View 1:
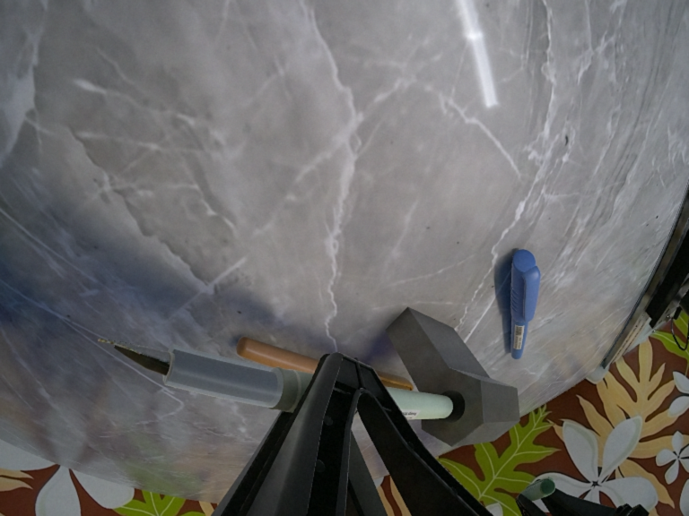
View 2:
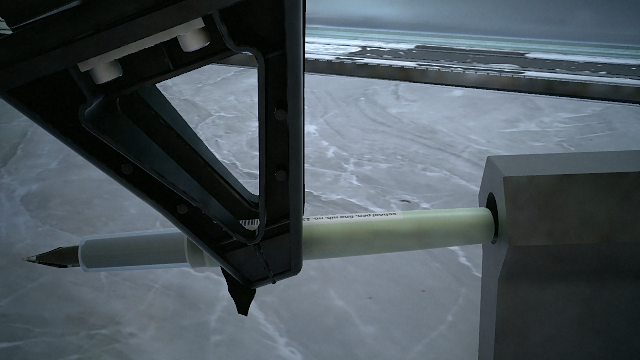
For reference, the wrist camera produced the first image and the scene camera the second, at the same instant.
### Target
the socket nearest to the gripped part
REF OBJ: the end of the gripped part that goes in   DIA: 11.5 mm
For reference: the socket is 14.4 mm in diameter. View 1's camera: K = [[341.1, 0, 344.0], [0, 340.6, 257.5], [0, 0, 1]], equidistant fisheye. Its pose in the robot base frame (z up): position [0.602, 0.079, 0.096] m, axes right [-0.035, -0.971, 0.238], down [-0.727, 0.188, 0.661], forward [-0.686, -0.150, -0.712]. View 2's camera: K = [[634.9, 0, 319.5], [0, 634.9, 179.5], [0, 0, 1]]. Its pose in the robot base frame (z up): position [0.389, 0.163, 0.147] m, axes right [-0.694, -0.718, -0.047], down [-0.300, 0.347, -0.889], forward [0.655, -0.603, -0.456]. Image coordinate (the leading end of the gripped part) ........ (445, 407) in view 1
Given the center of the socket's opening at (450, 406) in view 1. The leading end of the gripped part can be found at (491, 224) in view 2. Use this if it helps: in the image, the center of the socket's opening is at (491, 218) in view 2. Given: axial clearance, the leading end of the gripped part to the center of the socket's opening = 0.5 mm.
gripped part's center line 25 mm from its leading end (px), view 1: (408, 405)
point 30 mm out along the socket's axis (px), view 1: (408, 402)
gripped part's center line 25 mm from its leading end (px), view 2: (399, 231)
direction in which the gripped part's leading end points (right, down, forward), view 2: [1.00, -0.07, 0.01]
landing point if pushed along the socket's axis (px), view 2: (493, 224)
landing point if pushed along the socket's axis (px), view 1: (445, 407)
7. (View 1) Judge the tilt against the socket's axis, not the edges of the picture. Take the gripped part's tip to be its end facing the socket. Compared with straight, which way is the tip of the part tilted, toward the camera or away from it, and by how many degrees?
Toward the camera, 3°
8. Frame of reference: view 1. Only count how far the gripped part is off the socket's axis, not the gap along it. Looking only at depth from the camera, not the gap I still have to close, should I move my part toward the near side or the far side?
Toward the near side.
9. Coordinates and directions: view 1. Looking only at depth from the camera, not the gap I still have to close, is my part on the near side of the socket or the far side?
It's on the far side.
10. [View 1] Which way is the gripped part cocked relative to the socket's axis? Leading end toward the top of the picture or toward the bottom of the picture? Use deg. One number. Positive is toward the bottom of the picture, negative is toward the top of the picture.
-1
